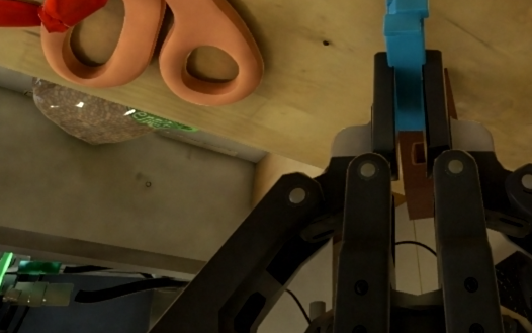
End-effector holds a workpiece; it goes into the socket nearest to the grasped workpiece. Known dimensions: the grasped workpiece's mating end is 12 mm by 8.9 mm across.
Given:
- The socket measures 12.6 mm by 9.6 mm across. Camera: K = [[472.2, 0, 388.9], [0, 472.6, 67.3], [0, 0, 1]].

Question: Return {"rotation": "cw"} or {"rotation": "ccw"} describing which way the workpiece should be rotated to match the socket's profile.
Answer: {"rotation": "ccw"}
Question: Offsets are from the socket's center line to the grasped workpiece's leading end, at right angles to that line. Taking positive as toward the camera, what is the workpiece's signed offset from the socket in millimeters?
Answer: +2.6 mm
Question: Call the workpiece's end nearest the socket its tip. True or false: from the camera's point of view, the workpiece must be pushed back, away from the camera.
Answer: True
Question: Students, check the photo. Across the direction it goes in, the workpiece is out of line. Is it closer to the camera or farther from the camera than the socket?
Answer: Closer
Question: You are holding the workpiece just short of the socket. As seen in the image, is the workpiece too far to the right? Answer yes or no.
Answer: No
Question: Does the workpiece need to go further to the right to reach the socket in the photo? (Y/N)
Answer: Y
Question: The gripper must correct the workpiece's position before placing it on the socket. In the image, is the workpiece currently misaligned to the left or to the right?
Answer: To the left
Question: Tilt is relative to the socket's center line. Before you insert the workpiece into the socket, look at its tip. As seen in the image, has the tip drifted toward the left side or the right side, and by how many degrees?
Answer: The left side, 2 degrees
